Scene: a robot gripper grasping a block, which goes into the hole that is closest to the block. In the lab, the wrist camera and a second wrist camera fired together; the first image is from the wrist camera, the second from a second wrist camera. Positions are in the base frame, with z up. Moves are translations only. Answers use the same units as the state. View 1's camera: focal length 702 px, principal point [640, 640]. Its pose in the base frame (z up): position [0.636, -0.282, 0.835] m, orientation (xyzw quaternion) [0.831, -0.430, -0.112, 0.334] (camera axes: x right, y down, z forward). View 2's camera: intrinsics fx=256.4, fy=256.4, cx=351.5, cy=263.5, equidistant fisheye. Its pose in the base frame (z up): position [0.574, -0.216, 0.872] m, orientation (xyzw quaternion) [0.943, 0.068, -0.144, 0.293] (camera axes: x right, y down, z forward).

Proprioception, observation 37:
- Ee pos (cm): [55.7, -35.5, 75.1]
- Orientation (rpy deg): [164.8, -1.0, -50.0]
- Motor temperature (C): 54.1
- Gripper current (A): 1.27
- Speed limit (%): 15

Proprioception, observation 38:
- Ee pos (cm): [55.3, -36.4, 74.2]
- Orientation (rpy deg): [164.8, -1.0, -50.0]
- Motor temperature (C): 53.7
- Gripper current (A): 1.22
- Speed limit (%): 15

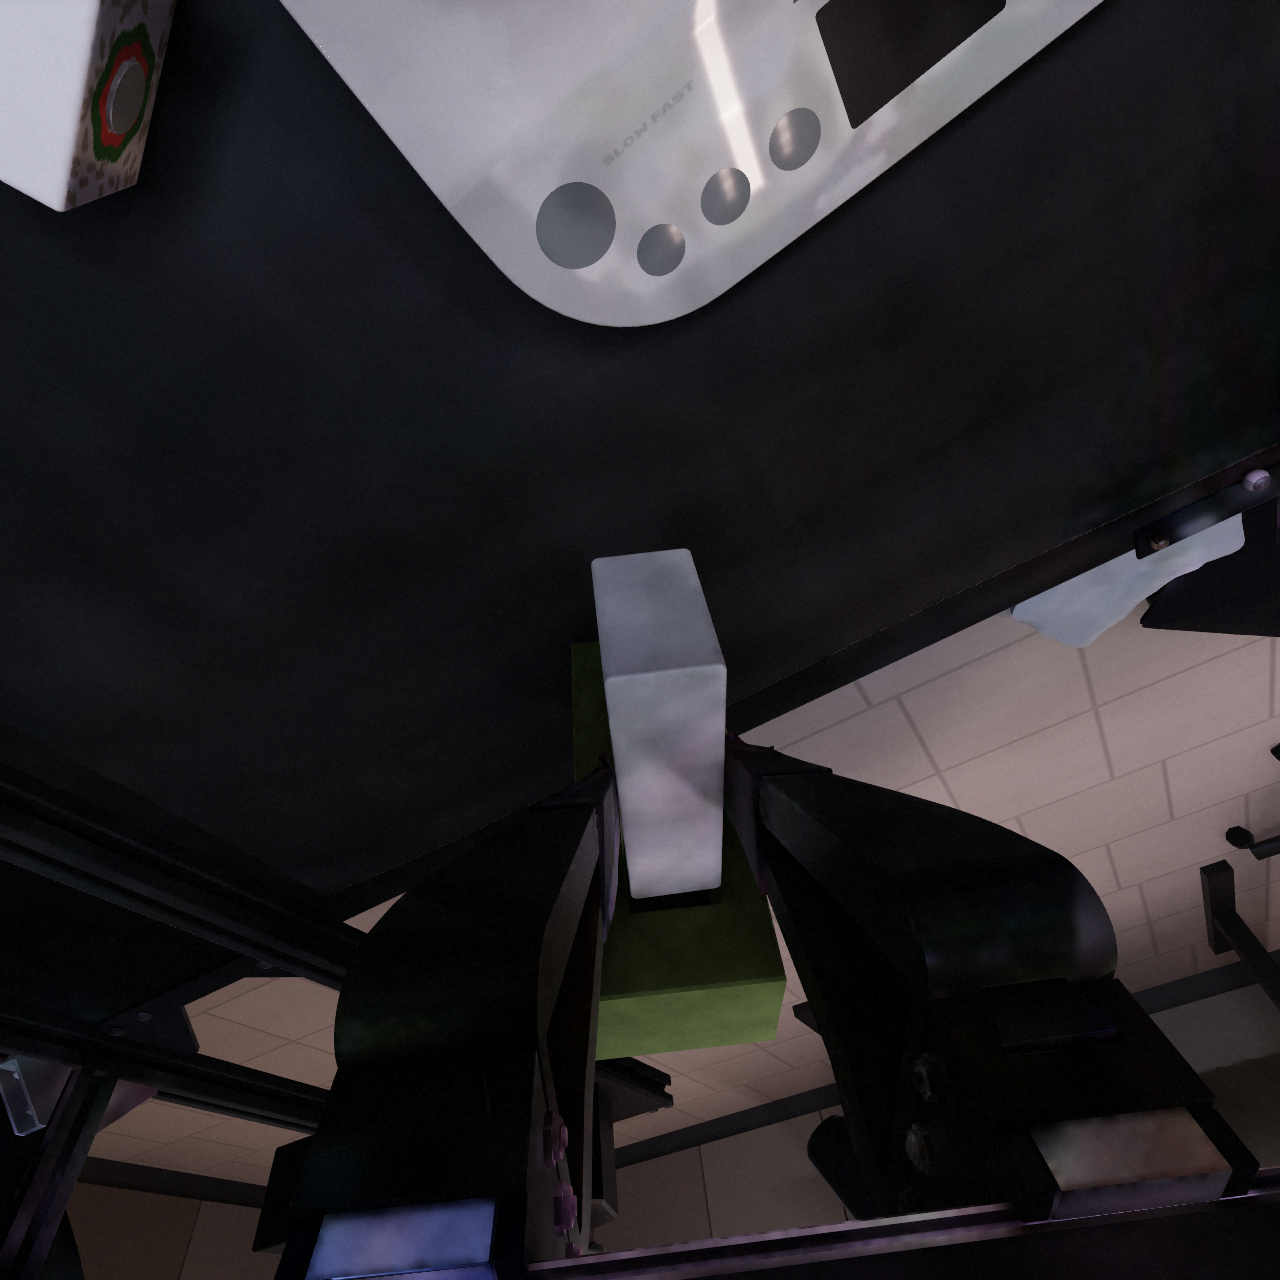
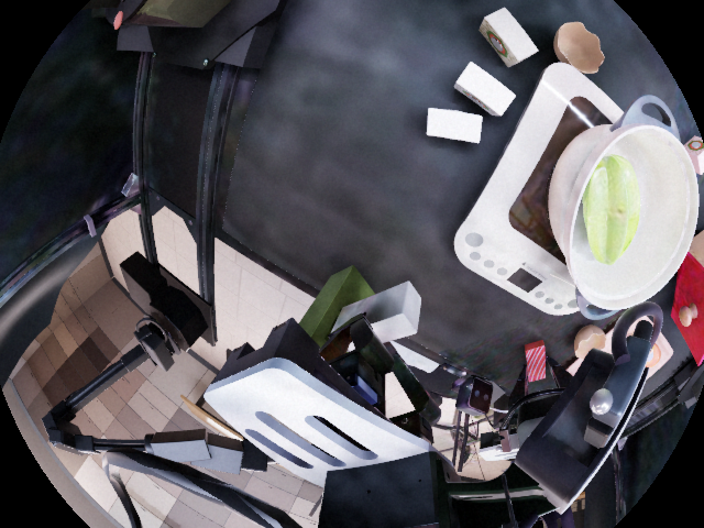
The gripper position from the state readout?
[55.3, -36.4, 74.2]
